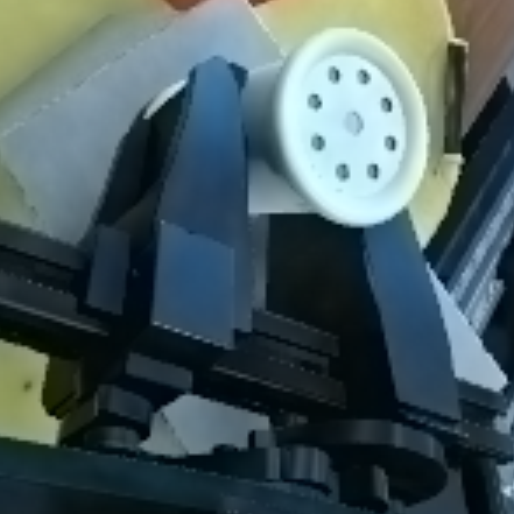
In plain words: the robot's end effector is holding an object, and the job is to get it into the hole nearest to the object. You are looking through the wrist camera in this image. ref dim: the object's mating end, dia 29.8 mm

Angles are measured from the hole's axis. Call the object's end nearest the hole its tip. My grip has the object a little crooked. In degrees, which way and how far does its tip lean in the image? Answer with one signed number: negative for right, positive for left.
19.5°
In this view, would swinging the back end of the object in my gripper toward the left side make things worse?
No
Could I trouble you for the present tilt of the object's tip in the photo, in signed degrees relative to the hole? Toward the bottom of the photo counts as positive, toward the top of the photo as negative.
+4.7°
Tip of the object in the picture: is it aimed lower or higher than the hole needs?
lower
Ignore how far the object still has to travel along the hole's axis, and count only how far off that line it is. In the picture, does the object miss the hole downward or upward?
It misses upward in the picture.
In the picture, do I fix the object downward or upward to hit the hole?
Fix it downward in the picture.
